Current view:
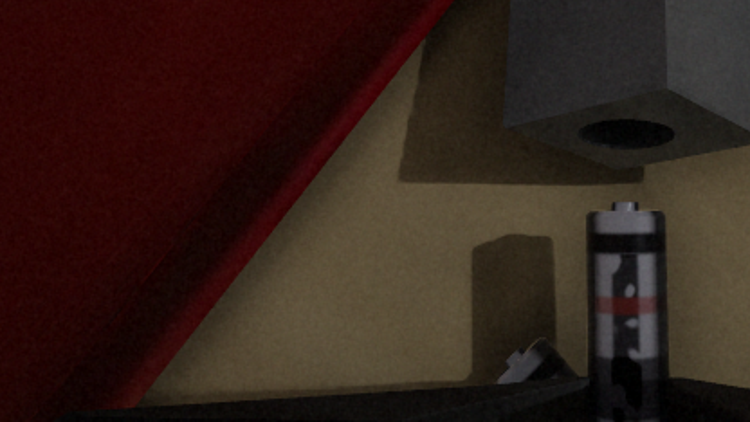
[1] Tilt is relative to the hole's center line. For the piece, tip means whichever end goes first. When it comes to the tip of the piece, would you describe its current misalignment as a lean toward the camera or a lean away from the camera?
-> Toward

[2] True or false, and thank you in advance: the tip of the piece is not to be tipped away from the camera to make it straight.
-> False

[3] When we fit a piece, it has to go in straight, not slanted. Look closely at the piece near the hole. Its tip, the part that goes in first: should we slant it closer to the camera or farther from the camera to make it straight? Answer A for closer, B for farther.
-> B

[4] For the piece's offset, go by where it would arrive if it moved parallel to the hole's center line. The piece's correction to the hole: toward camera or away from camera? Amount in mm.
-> Toward camera, 3 mm.
